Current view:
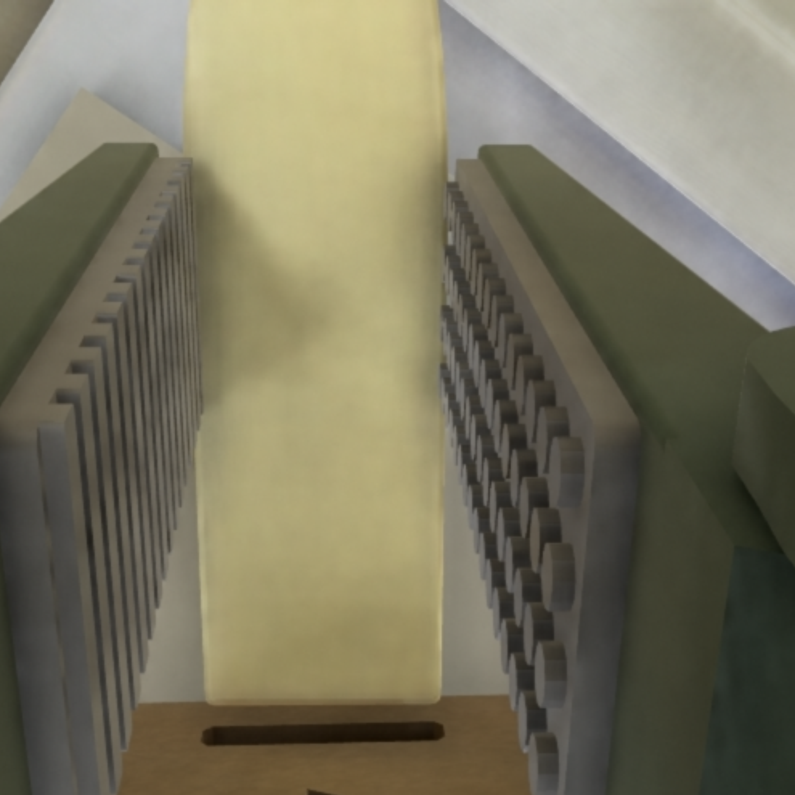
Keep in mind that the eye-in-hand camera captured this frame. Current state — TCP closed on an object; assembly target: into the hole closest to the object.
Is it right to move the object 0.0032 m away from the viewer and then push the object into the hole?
No. Tilt the object's tail end 3° toward the viewer, pivoting on its leading end. Then make that move, and slide it straight in.
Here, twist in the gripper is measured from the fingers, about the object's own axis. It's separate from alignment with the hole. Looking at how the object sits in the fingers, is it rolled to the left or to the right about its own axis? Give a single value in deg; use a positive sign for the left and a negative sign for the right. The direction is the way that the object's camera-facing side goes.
-1
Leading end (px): [323, 702]
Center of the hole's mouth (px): [323, 733]
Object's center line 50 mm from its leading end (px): [317, 156]
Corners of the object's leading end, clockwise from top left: [207, 698], [437, 694], [441, 706], [204, 710]
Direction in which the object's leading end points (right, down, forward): [0.00, 0.97, 0.25]
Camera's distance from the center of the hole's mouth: 13.9 cm
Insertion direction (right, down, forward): [0.02, 0.95, 0.31]
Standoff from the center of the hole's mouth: 0.0046 m
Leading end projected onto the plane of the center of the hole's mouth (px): [324, 746]
